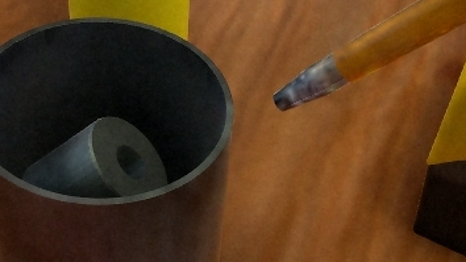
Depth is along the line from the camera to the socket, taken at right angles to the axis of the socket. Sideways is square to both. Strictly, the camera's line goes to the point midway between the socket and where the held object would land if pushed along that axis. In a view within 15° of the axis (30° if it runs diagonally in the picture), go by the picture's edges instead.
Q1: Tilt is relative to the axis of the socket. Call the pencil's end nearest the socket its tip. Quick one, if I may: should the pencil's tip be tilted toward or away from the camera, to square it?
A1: Toward
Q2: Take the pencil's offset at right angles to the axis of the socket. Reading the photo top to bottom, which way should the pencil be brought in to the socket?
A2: Toward the top
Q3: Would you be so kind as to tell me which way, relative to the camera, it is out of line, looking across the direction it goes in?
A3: Toward the camera
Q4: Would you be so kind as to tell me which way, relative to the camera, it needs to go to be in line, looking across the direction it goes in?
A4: Away from the camera
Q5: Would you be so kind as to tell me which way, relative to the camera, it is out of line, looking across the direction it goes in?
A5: Toward the camera
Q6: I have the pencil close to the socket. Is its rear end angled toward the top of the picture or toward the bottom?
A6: Bottom
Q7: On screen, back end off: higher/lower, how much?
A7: Lower, 2°
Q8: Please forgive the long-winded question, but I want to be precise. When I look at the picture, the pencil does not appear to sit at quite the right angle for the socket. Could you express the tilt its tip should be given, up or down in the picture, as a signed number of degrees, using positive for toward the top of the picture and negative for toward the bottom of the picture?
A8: -2°
